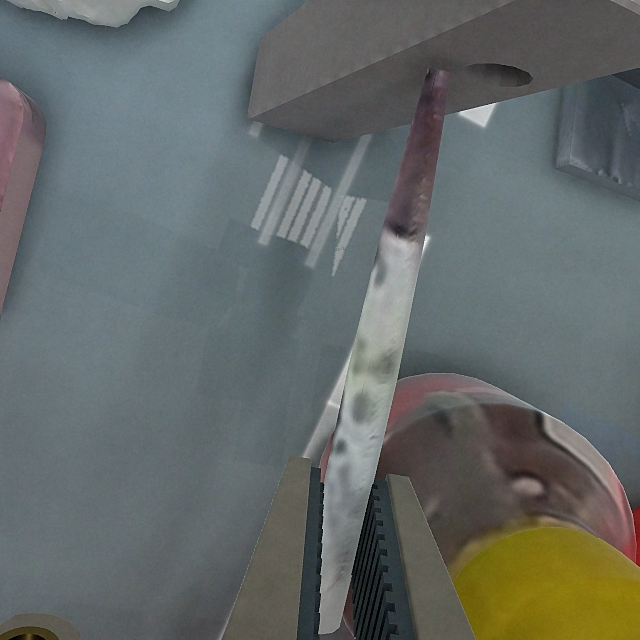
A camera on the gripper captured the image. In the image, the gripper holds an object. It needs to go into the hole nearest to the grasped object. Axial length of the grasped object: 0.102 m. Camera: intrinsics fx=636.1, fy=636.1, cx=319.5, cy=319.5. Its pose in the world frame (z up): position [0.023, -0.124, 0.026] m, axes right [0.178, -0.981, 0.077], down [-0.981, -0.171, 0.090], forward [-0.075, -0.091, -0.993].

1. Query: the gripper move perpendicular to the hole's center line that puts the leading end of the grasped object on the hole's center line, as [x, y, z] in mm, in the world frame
[0.0, -9.4, -0.3]
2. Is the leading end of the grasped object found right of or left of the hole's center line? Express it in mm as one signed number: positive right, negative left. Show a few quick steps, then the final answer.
Leading end at (439, 71), hole at (496, 75)
Gap along the axis ≈ 1.3 mm
Pushed straight in, it lands at (440, 62)
Its miss has a component of 57.4 px left
Scale that way ≈ 6.38 px/mm
Offset = 57.4 / 6.38 = 9.0 mm
Answer: -9.0
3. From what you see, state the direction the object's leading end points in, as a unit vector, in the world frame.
[0.99, 0.00, 0.15]
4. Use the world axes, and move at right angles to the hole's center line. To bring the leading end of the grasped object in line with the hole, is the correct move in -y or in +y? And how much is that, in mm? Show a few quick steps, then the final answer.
Move right ≈ 9.0 mm, along [0.00, -0.97, 0.24]
Move away from the camera ≈ 2.6 mm, along [0.00, -0.24, -0.97]
y: 9.0 × -0.97 + 2.6 × -0.24 = -9.4 mm
Answer: -y, 9.4 mm
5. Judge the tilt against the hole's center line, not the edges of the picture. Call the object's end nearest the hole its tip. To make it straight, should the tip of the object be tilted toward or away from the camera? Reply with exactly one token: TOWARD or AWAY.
AWAY
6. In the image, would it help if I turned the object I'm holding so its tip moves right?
No
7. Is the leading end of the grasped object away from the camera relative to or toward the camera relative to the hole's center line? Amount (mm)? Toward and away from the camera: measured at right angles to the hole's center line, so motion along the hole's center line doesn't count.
toward, 2.6 mm
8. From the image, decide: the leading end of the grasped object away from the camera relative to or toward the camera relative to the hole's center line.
toward
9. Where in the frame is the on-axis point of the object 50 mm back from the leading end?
(373, 368)
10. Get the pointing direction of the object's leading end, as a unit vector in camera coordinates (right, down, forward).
[0.19, -0.96, -0.22]
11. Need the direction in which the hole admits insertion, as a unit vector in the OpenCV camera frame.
[0.18, -0.98, -0.07]
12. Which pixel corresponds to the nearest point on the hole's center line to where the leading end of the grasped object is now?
(495, 84)
